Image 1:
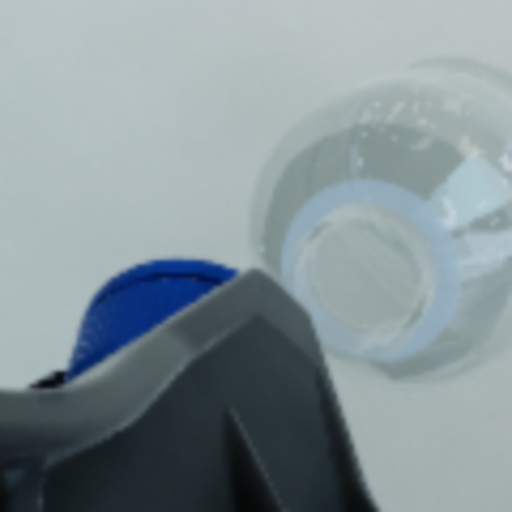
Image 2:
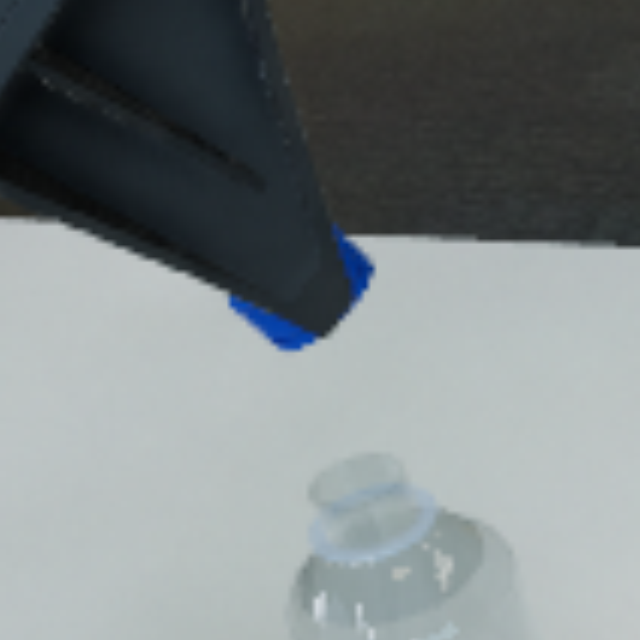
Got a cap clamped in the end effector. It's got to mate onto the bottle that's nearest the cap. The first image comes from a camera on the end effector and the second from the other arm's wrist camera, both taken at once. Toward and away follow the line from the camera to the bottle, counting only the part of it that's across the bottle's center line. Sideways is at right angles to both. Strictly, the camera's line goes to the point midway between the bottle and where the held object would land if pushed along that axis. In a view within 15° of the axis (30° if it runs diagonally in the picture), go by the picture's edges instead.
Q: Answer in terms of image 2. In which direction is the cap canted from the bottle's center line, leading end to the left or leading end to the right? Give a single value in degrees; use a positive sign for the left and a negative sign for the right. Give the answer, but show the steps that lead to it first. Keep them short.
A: Leading end at [325, 304]
10 mm back along its center line: [291, 273]
If it were straight, that would be at [310, 265]
The difference has a component of 20.5 px to the left
At about 4.61 px/mm, that's 20.5 / 4.61 = 4.4 mm
Its rear end leans asin(4.4 / 10) = 26° that way, so its leading end points to the right
Final answer: -26
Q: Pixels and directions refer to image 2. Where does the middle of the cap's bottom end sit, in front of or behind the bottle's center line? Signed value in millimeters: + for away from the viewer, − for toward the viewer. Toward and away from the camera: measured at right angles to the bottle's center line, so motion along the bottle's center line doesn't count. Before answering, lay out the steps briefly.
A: Image 2: leading end at [325, 304], bottle at [356, 480]
Image 1: leading end at [191, 347], bottle at [353, 290]
Let g be the gap along the axis, d the offset away from image 2's camera, and s the offset to the right in image 2
s ≈ 8.8 mm
In image 2 it looks 41.1 mm out along the axis: 0.86 g + 0.52 d - 0.01 s = 41.1
In image 1 it looks 19.7 mm out along the axis: 0.34 g + 0.87 d - 0.36 s = 19.7
Solving: g = 41.9 mm, d = 9.9 mm
Final answer: 9.9
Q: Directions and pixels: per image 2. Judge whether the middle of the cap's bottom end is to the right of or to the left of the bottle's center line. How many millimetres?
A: Right, 8.8 mm
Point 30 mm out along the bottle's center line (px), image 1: [307, 347]
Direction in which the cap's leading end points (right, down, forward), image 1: [0.11, -0.43, 0.90]
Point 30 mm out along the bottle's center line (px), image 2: [313, 377]
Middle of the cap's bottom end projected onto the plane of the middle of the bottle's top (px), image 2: [384, 451]
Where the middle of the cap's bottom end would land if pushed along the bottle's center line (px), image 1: [279, 267]
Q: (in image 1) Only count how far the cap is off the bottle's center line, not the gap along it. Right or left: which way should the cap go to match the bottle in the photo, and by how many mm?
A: Right, 12.7 mm
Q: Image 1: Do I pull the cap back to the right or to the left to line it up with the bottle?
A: right
